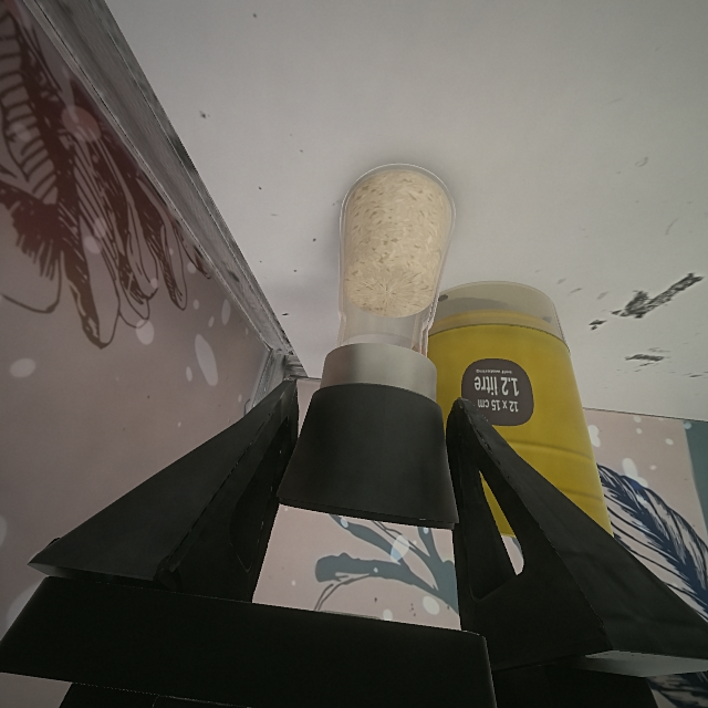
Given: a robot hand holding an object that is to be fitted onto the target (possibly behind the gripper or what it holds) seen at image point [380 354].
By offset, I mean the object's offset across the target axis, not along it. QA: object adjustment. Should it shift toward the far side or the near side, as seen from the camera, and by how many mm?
Far side, 1.8 mm

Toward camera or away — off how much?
1.8 mm toward the camera.

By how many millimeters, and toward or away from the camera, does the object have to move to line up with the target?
1.8 mm away from the camera.
